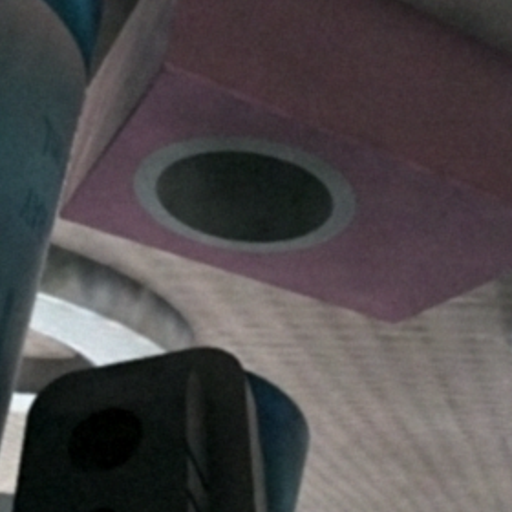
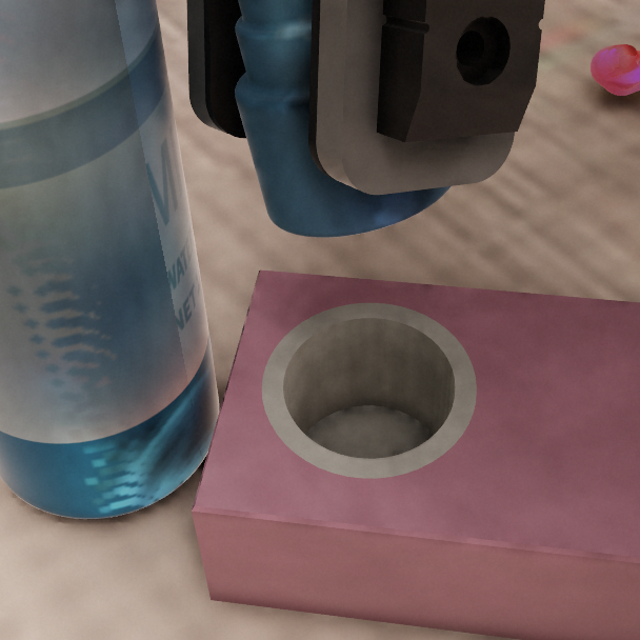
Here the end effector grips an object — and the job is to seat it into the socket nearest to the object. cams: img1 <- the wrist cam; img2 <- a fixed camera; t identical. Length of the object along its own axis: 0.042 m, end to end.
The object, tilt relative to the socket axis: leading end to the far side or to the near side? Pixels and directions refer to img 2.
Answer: Near side
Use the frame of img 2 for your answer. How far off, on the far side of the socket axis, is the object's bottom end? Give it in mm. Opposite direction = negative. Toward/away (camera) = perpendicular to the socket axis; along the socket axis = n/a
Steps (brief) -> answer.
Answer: Img 2: leading end at [362, 192], socket at [369, 384]
Img 1: leading end at [213, 417], socket at [243, 201]
Let g be the gap along the axis, d the offset away from img 2's camera, and s the offset to the right in img 2
s ≈ -0.9 mm
In img 2 it looks 23.5 mm out along the axis: 0.64 g + 0.76 d = 23.5
In img 1 it looks 26.1 mm out along the axis: 0.88 g - 0.46 d + 0.12 s = 26.1
Solving: g = 31.9 mm, d = 4.1 mm
So: 4.1
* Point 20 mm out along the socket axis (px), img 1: [223, 336]
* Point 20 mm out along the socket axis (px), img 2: [369, 283]
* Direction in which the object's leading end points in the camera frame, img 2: [0.23, 0.84, 0.49]
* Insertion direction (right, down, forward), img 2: [0.03, 0.68, 0.73]
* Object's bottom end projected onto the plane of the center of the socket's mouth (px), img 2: [362, 363]
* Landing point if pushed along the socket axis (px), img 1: [246, 187]
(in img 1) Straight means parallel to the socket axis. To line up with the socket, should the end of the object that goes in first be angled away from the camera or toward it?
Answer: toward
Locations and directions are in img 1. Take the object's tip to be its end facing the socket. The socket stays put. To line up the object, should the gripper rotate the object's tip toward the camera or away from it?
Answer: Rotate the tip 19° toward the camera.
